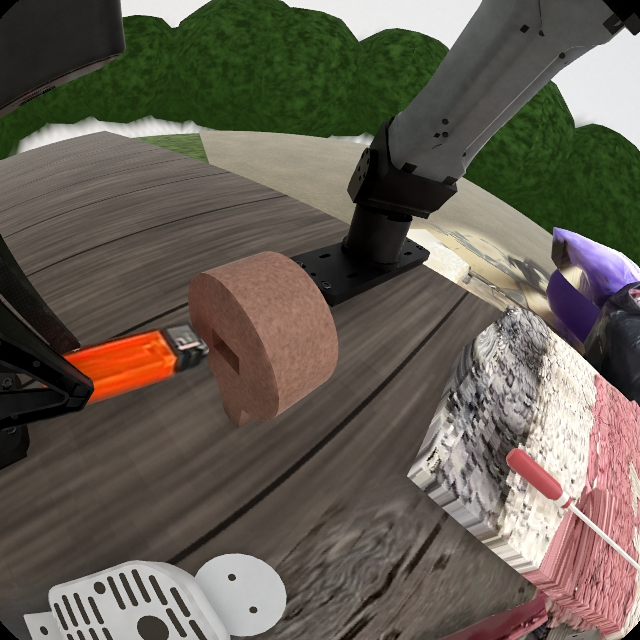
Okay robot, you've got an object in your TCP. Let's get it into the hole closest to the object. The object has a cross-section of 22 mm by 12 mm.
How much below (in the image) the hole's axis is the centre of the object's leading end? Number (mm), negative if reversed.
-10
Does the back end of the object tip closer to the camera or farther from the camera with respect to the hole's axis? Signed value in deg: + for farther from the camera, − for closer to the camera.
-10
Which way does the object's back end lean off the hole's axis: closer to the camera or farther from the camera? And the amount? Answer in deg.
10° closer
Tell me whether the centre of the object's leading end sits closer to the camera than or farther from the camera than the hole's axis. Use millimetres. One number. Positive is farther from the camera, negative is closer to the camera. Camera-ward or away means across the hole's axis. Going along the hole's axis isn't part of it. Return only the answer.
13
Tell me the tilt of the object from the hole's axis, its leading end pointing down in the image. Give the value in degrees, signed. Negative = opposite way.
9
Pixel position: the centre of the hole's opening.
x=225, y=351
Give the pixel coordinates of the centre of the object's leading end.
x=196, y=342
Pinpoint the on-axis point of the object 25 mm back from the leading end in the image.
x=150, y=355
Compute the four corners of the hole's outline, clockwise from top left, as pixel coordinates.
x=211, y=327, x=239, y=358, x=239, y=376, x=213, y=345
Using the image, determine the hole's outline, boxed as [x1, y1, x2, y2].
[211, 327, 239, 376]
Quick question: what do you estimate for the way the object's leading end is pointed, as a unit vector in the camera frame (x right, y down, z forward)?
[0.63, -0.20, 0.75]
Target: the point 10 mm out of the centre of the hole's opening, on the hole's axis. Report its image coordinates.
x=207, y=361
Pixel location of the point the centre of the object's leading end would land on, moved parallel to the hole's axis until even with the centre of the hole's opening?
x=208, y=337
